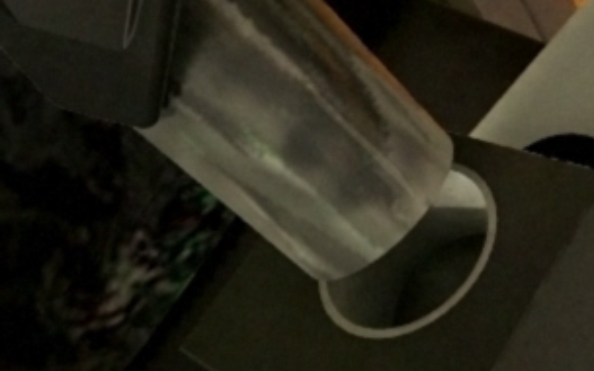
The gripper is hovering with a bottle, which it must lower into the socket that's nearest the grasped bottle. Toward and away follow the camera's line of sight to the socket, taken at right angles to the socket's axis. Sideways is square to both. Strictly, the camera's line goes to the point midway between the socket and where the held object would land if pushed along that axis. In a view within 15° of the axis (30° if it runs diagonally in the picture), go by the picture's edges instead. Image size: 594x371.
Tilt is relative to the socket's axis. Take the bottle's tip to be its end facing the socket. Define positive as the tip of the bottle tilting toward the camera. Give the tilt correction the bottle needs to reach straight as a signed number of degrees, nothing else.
-17

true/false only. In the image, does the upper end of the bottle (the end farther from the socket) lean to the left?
true

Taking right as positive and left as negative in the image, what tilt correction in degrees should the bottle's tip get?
-2°

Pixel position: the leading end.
(377, 201)

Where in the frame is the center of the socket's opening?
(404, 243)

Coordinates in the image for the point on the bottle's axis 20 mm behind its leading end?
(290, 118)

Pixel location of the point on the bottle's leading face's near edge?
(407, 232)

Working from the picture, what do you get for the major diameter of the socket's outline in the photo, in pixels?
187

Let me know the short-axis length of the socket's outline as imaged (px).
130

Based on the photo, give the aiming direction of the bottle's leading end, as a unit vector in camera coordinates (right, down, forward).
[0.59, 0.65, 0.48]

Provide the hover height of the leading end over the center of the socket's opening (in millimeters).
12

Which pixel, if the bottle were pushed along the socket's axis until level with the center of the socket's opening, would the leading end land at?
(413, 238)

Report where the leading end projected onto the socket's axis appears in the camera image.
(367, 206)
